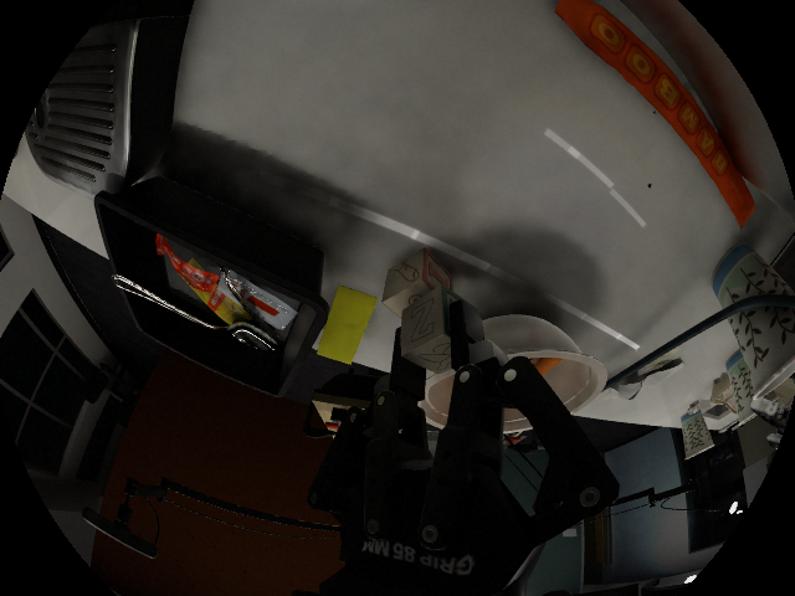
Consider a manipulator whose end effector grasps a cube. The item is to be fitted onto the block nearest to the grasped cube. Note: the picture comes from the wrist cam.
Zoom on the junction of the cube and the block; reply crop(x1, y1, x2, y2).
crop(290, 200, 510, 420)
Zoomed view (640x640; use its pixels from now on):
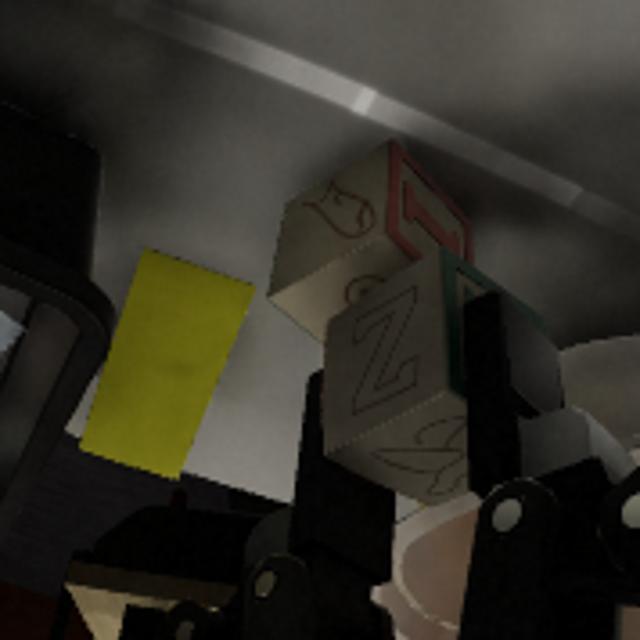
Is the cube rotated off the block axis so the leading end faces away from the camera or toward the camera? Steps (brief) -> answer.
If it were straight, the cube would be seen about 48° from end-on
It's seen about 52° from end-on
Its rear end leans 52 - 48 = 4° away from the camera, so its leading end points toward the camera
=> toward
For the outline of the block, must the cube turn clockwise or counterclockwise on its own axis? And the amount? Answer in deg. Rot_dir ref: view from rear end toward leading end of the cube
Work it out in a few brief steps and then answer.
Across its leading end, its midline runs from (380, 352) to (496, 282)
Matched to the block, that would run from (373, 347) to (503, 287)
So it's rolled about 8° counterclockwise
=> clockwise, 8 deg
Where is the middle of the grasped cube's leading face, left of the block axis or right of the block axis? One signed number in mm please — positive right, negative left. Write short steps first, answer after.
Leading end at (435, 319), block at (371, 311)
Gap along the axis ≈ 4.3 mm
Pushed straight on, it lands at (435, 302)
Its miss has a component of 63.7 px right
Scale that way ≈ 5.09 px/mm
Offset = 63.7 / 5.09 = 12.5 mm
=> 12.5
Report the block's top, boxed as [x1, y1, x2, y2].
[264, 231, 478, 376]
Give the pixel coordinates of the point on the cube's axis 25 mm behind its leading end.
(439, 434)
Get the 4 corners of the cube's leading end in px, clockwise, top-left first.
(325, 320), (441, 243), (545, 317), (430, 380)
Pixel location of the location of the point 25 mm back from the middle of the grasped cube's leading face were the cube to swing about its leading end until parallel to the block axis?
(434, 428)
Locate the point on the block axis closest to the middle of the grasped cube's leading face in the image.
(370, 327)
